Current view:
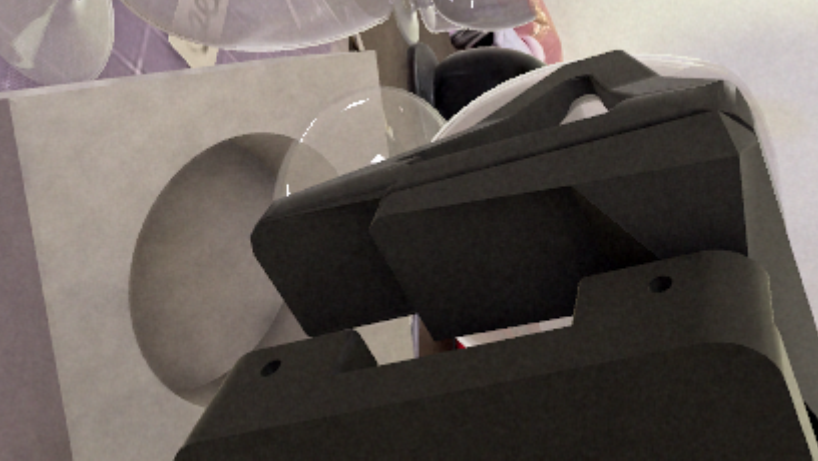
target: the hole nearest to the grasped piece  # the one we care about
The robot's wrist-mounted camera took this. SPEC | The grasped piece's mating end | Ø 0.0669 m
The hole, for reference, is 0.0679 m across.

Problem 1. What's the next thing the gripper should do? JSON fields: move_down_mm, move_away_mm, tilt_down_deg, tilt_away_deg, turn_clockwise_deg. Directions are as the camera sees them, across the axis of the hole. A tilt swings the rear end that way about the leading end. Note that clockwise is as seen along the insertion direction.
{"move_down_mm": 18.5, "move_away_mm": -29.9, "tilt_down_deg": -2, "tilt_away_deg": 8, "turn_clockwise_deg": 0}
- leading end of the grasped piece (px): (379, 204)
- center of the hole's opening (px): (261, 267)
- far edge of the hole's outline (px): (359, 270)
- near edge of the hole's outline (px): (130, 265)
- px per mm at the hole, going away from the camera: 3.3
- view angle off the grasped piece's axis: 38°
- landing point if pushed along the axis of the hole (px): (357, 203)
